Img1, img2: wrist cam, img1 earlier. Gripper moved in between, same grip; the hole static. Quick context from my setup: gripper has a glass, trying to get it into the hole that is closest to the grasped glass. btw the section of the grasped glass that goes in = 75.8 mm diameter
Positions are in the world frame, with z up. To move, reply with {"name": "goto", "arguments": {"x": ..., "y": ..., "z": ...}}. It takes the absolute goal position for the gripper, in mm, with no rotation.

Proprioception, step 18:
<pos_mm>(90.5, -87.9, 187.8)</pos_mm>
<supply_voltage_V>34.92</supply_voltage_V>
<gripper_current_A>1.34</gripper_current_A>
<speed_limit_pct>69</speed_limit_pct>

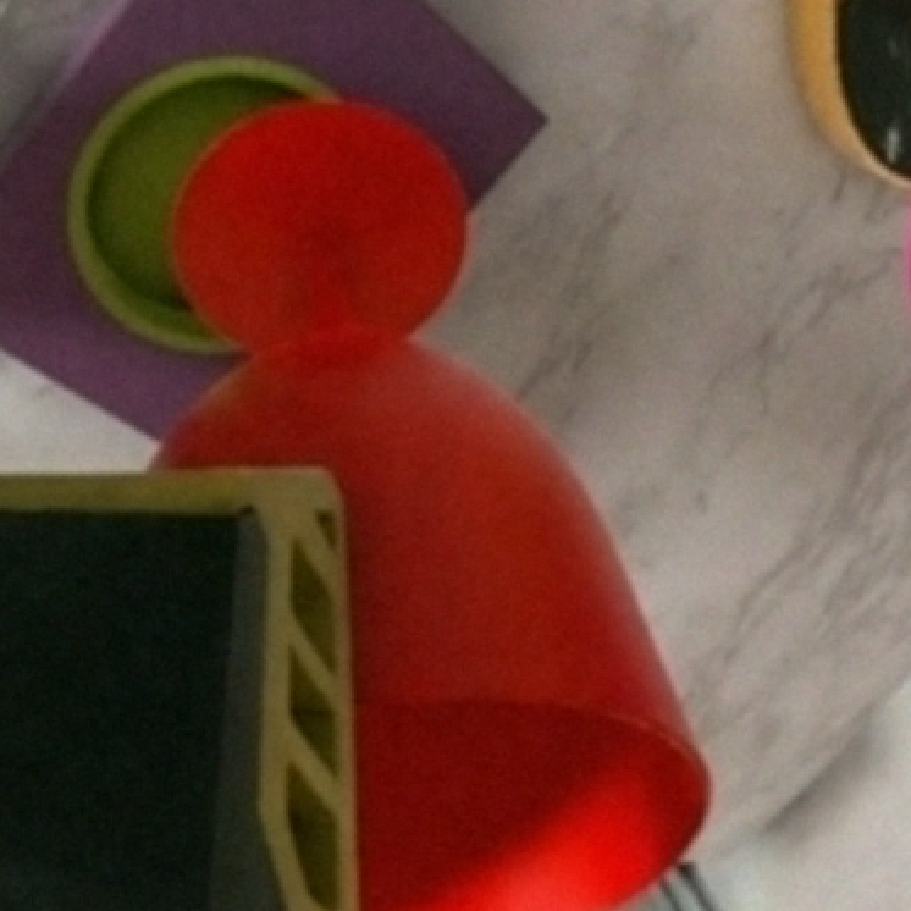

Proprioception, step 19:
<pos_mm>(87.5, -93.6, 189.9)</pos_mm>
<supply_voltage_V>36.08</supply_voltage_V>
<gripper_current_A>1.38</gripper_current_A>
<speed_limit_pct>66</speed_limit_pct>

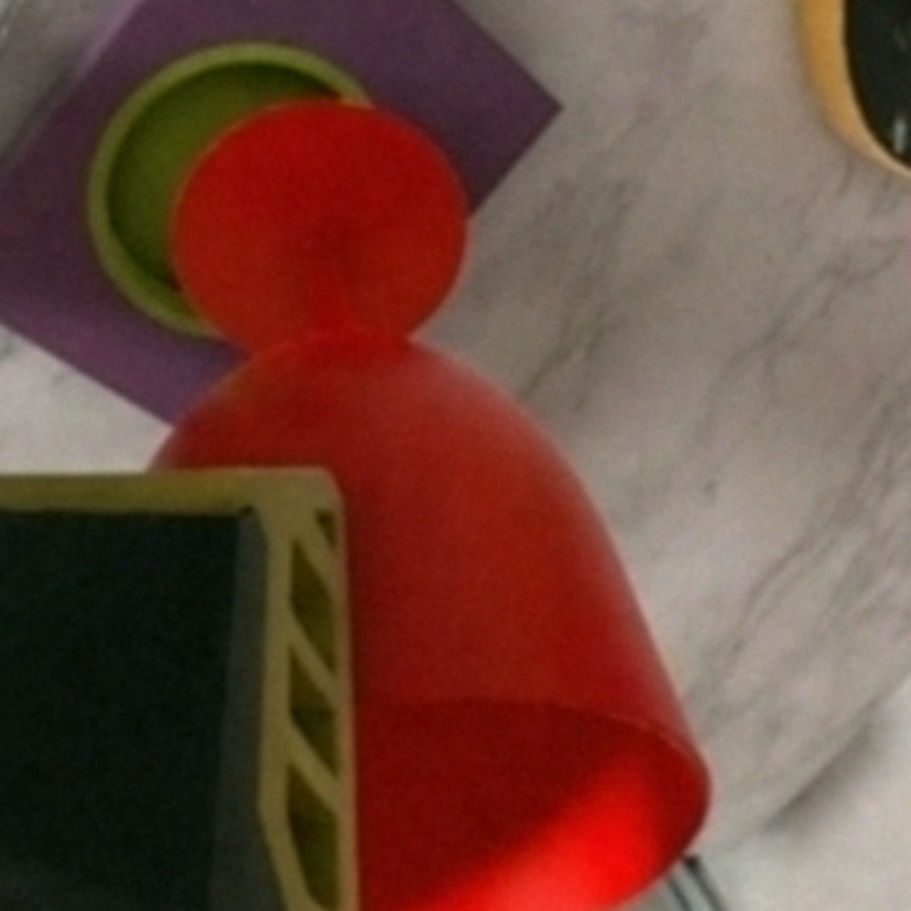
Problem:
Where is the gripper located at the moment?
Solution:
(87.5, -93.6, 189.9)

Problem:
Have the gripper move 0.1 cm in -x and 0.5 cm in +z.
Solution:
{"name": "goto", "arguments": {"x": 86.5, "y": -93.6, "z": 194.9}}
